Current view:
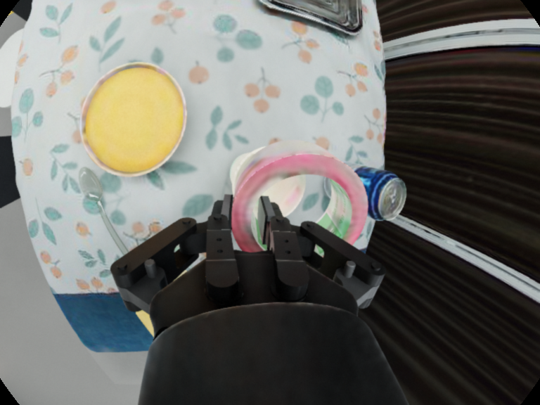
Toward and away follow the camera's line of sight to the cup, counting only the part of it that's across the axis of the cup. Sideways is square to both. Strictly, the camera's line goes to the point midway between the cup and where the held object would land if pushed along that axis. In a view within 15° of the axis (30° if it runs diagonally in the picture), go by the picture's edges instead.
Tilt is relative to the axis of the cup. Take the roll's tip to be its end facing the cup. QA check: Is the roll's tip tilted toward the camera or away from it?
The tip is tilted 7° away from the camera.
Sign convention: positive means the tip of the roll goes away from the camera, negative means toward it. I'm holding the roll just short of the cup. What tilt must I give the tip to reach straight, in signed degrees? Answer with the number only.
-7
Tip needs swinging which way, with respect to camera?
Toward the camera.
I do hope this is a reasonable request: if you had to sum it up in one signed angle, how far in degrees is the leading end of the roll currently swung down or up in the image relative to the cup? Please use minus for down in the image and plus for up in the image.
+16°
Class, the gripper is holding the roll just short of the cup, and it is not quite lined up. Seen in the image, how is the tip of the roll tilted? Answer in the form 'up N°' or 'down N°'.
up 16°
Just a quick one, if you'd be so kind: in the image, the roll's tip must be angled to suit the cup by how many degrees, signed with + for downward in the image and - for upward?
+16°
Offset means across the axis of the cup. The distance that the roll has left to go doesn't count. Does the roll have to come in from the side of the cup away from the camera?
Yes
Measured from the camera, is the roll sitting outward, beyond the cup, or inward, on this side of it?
Outward
